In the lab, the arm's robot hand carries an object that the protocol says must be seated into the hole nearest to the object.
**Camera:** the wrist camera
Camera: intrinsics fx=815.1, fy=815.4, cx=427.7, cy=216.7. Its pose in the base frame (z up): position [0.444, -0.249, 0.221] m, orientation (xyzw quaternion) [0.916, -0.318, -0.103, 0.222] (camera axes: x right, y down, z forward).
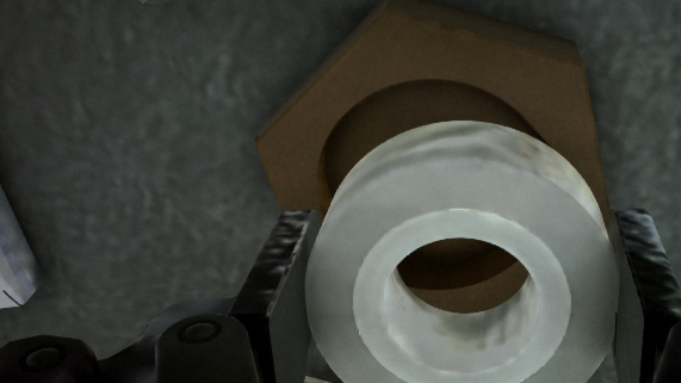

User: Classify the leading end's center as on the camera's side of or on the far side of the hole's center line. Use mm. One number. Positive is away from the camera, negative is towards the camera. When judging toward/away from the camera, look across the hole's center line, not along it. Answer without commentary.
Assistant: -4.3

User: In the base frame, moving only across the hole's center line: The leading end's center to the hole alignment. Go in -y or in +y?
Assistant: +y

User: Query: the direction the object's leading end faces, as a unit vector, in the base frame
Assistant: [-0.03, -0.05, -1.00]

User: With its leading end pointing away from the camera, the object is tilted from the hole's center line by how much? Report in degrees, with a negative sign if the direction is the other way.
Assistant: 3

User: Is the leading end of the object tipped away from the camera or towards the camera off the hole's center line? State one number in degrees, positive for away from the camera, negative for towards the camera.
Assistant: 3

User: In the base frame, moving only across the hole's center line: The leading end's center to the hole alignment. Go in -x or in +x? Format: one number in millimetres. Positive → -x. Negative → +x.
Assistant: 8.1

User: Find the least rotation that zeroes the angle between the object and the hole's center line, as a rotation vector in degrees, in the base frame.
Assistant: [3, -2, 0]
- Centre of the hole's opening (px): x=438, y=191
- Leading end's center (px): x=468, y=253
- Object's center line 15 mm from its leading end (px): x=467, y=293
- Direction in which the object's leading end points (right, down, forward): [0.06, -0.42, 0.90]
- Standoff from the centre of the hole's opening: 34.5 mm
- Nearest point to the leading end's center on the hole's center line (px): x=431, y=271
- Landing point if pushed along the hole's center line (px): x=469, y=175
